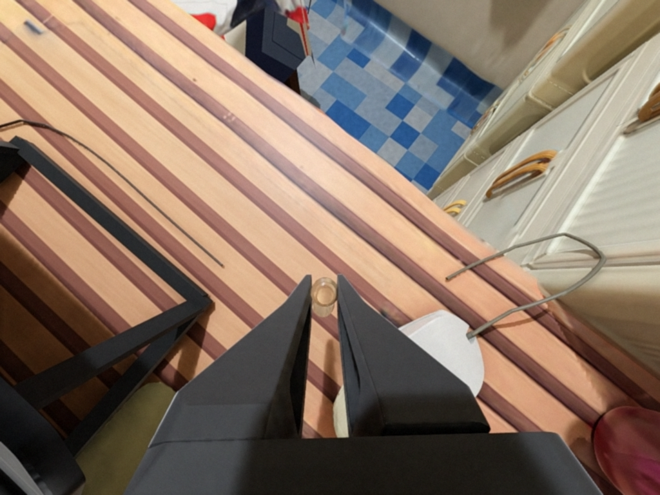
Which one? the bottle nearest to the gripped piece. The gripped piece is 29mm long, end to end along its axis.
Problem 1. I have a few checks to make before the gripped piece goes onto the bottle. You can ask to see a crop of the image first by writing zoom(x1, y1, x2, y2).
zoom(270, 230, 370, 330)
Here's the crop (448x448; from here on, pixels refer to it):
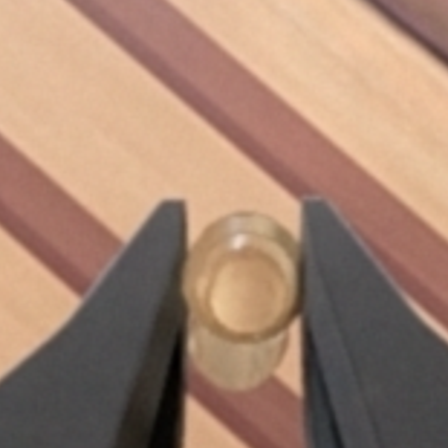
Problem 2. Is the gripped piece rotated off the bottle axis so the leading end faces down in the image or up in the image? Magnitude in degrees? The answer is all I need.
Up, 1 degree
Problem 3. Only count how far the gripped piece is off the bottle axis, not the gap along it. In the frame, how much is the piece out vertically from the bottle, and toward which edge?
10 mm, toward the top edge
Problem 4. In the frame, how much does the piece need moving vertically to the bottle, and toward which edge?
10 mm, toward the bottom edge
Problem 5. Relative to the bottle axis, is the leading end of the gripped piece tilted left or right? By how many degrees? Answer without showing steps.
Left, 1 degree
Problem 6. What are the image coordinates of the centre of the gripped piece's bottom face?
(245, 268)
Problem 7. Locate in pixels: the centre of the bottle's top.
(237, 347)
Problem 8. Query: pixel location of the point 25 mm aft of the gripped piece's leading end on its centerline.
(246, 291)
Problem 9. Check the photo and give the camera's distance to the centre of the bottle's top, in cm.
12.4 cm
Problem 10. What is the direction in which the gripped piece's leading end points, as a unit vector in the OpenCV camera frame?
[-0.03, 0.11, 0.99]
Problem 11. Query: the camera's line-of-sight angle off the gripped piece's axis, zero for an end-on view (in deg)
5 degrees
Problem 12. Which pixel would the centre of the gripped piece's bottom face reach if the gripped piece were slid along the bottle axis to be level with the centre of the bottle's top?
(245, 266)
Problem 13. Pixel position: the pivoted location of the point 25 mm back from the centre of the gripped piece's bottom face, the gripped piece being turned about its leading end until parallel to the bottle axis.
(242, 288)
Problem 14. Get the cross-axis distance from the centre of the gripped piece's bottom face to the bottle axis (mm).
10 mm
